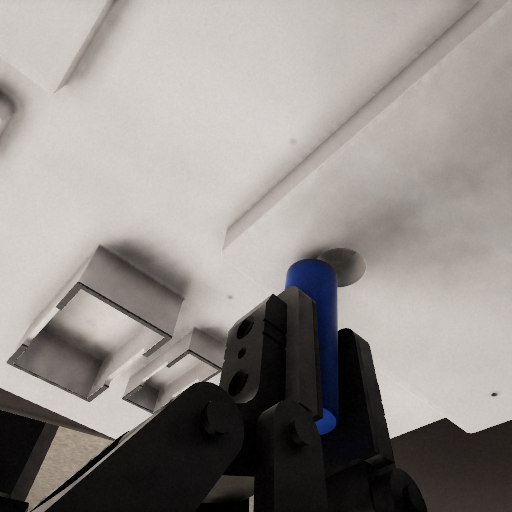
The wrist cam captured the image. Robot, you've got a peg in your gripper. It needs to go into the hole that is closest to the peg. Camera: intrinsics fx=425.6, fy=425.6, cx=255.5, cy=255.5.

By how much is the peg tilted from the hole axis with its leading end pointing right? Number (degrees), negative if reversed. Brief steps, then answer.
Leading end at (311, 276)
10 mm back along its center line: (310, 299)
If it were straight, that would be at (312, 299)
The difference has a component of 2.1 px left
At about 3.33 px/mm, that's 2.1 / 3.33 = 0.6 mm
Its back end leans asin(0.6 / 10) = 3° that way, so its leading end points right
=> 3
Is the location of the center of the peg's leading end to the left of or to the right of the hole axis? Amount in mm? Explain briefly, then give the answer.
Leading end at (311, 276), hole at (339, 268)
Gap along the axis ≈ 4.1 mm
Pushed straight in, it lands at (311, 268)
Its miss has a component of 28.0 px left
Scale that way ≈ 3.1 px/mm
Offset = 28.0 / 3.1 = 9.0 mm
=> left, 9.0 mm
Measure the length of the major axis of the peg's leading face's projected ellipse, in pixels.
51 px
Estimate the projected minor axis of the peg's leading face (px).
37 px
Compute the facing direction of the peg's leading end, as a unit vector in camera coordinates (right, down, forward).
[0.14, -0.65, 0.75]
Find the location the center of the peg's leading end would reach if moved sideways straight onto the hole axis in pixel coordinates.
(340, 277)
